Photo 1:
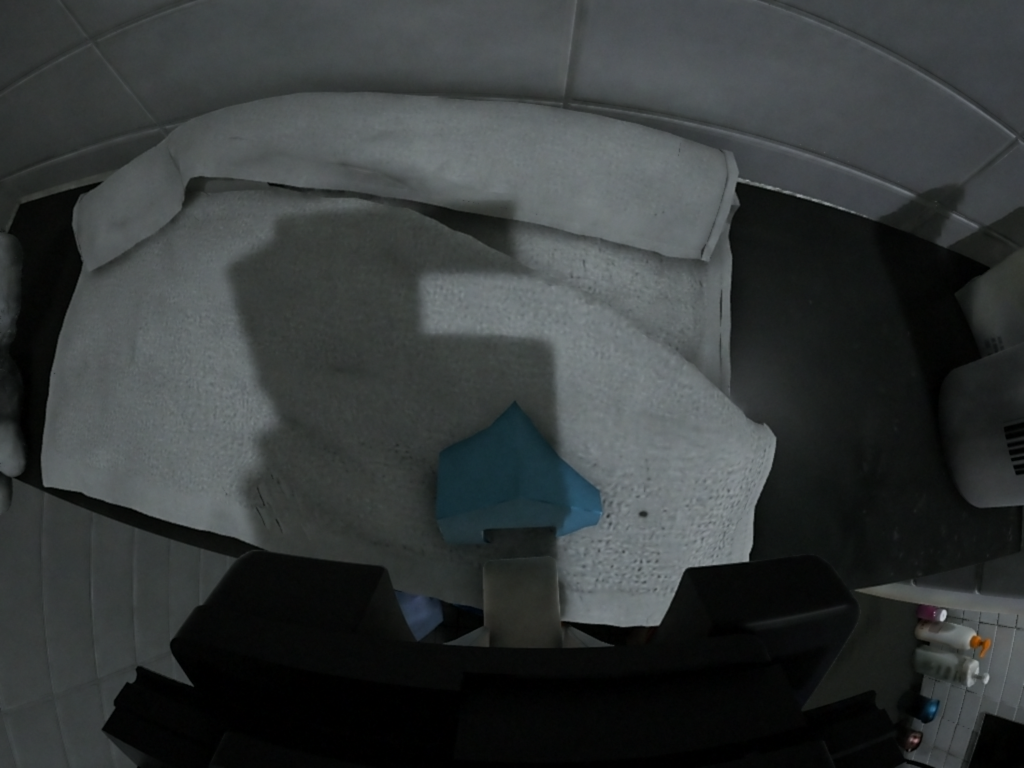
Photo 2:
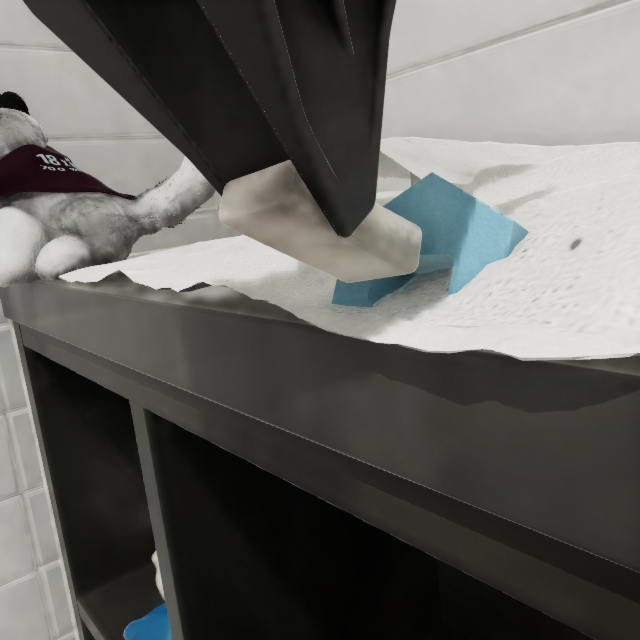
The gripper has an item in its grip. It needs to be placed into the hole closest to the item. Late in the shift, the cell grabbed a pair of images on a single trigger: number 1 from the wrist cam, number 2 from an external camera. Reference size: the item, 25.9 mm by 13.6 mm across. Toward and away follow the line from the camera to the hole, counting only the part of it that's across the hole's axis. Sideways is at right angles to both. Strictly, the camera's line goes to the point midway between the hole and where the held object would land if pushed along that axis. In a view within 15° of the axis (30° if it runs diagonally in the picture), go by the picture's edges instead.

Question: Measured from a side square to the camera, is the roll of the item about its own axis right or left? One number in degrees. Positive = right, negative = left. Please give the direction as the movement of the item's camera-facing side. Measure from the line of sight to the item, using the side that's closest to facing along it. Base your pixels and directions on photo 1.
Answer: -6
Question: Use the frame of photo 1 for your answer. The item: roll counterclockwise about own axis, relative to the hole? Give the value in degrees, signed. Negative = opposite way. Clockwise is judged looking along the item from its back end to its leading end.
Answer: 7
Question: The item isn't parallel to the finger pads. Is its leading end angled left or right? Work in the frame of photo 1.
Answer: left
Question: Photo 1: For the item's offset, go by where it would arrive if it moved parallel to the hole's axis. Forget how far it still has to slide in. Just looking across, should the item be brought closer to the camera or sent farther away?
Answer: farther away
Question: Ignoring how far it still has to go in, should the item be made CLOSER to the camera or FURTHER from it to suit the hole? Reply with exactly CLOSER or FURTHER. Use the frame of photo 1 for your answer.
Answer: FURTHER
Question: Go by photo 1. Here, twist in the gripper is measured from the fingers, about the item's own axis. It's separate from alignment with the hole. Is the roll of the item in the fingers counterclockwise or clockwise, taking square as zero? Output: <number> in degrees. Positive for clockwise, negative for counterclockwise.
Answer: -7
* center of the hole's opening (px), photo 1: [519, 535]
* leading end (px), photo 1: [520, 561]
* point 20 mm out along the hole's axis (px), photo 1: [521, 586]
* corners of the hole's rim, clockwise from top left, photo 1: [480, 528], [558, 525], [555, 540], [483, 543]
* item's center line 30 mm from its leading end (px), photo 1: [524, 643]
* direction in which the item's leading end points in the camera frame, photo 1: [-0.03, -0.77, 0.63]
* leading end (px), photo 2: [386, 257]
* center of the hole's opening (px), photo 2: [408, 281]
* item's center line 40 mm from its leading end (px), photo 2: [278, 202]
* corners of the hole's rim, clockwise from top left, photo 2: [376, 255], [455, 254], [444, 310], [365, 305]
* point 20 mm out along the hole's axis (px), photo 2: [364, 259]
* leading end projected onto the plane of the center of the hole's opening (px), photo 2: [410, 270]
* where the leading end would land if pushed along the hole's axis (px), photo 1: [519, 532]
